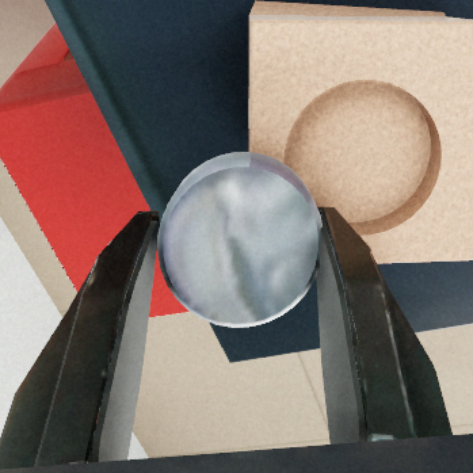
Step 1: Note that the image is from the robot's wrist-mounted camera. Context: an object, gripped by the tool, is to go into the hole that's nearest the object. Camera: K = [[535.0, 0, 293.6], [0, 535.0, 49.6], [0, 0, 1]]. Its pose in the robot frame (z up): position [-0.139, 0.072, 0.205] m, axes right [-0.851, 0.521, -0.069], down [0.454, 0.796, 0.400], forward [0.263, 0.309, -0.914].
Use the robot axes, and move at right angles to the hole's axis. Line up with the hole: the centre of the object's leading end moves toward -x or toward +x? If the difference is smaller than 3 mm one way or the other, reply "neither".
-x
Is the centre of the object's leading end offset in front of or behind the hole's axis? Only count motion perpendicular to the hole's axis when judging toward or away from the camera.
Behind
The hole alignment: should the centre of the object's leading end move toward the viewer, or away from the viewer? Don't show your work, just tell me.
Toward
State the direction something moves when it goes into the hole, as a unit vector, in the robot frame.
[0.29, 0.18, -0.94]
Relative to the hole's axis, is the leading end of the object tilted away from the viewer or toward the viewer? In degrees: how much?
Away, 8 deg
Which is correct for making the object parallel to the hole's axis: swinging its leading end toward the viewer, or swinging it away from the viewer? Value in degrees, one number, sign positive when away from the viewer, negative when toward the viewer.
-8
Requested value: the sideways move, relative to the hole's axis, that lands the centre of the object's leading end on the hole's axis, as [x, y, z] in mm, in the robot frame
[-32.5, 4.3, -9.4]
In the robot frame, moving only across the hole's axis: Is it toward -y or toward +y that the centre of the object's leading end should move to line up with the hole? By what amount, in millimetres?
+y, 4 mm
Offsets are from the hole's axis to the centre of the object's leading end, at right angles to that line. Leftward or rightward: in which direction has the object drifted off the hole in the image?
Leftward
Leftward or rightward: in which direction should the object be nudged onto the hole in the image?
Rightward
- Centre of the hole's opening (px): (364, 158)
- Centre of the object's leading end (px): (242, 227)
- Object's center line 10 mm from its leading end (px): (241, 239)
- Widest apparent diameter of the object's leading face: 155 px
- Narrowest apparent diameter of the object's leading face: 149 px
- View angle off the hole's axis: 21 deg
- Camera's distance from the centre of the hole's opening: 13.9 cm
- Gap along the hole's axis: 4 mm
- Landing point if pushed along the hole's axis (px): (242, 220)
